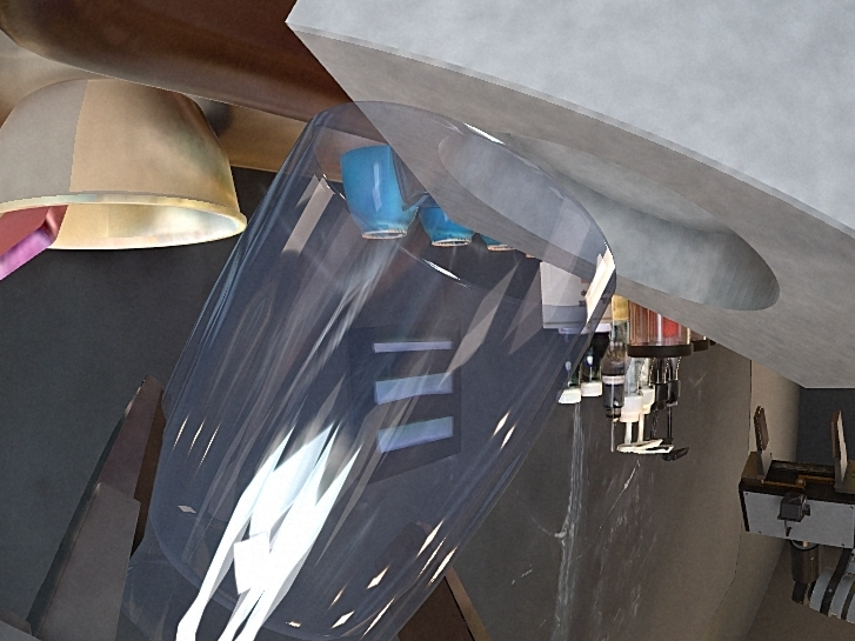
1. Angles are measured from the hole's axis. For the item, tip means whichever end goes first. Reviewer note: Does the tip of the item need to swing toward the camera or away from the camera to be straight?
The tip needs to swing 14° toward the camera.
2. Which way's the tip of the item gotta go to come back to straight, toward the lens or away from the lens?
Toward
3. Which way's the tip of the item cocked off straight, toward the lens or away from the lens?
Away
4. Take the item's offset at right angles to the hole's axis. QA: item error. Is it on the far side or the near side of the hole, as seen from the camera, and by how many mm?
Far side, 2.7 mm
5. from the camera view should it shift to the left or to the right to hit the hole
to the right
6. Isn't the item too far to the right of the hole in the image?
No
